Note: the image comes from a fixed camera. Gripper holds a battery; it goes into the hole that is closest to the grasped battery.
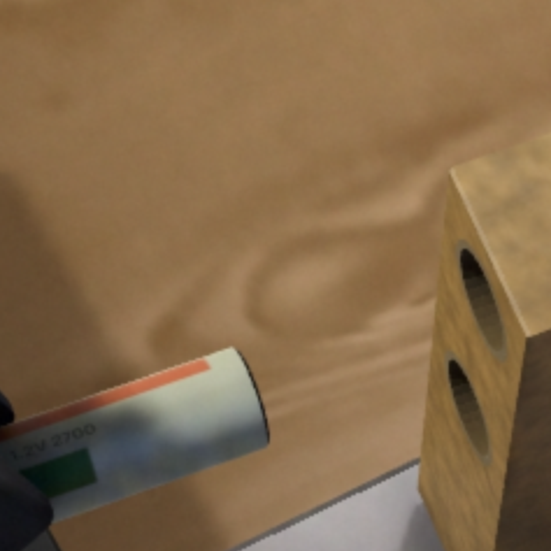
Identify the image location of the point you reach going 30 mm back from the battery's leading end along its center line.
x=39, y=470
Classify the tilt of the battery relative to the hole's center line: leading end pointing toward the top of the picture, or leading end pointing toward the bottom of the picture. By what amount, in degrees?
0 degrees
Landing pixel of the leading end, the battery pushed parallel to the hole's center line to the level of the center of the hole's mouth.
x=489, y=312
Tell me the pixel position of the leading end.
x=253, y=395
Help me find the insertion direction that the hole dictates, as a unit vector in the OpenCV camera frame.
[0.92, -0.31, 0.25]
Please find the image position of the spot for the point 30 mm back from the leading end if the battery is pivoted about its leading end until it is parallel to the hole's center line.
x=39, y=471
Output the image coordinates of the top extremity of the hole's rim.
x=463, y=248
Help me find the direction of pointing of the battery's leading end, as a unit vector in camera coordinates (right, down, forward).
[0.92, -0.30, 0.27]
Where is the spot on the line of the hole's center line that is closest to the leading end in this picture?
x=246, y=383
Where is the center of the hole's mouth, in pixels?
x=481, y=300
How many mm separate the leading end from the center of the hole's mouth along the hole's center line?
34.2 mm
